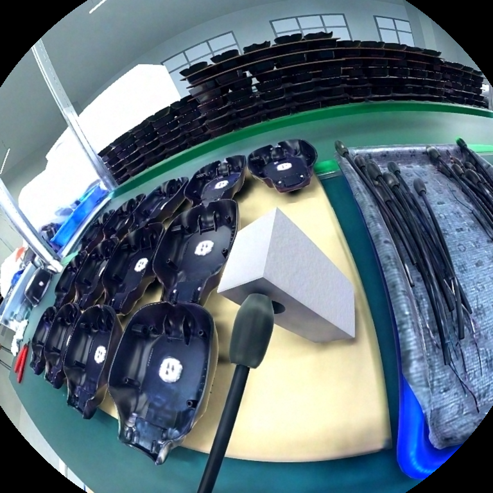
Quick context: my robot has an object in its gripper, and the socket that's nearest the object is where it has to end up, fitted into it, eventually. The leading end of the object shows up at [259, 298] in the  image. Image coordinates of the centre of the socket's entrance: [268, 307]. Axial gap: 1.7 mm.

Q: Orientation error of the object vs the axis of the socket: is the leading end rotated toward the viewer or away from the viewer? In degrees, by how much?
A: Toward, 1°

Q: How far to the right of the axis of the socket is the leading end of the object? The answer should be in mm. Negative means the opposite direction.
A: -4.0

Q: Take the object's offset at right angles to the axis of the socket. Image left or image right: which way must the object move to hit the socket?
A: Image right

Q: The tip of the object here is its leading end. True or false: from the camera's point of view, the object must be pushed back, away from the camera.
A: True

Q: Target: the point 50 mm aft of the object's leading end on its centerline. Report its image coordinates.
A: [227, 426]

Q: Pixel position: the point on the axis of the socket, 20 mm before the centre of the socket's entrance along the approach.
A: [259, 350]

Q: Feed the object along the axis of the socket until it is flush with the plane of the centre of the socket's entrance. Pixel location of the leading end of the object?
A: [260, 294]
